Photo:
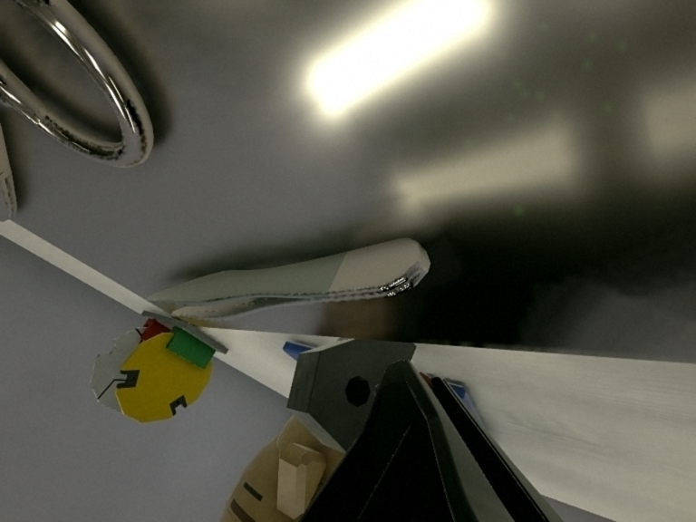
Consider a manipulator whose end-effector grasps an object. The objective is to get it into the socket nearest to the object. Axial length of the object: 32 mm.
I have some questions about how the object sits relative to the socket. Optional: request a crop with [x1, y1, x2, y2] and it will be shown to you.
[310, 360, 410, 460]
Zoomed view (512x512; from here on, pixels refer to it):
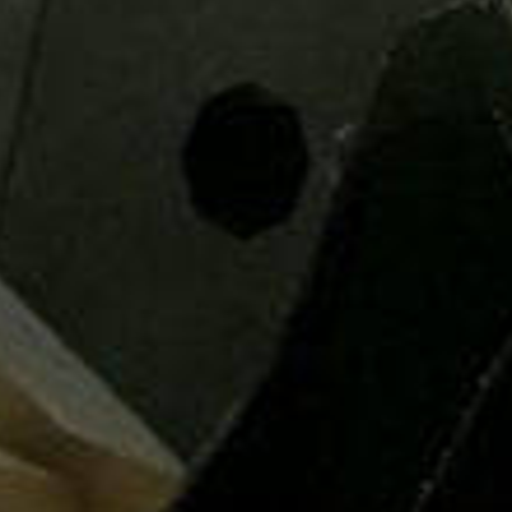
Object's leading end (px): (335,164)
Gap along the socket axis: 8.9 mm
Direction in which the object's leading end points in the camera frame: [-0.49, 0.34, 0.81]
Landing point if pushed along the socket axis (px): (281,160)
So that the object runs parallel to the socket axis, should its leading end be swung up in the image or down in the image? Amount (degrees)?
4° up
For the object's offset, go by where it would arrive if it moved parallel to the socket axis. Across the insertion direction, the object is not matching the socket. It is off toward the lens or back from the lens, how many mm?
Back from the lens, 3.6 mm.
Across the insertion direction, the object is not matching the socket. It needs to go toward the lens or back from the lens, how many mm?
Toward the lens, 3.6 mm.
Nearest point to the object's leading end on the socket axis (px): (299,163)
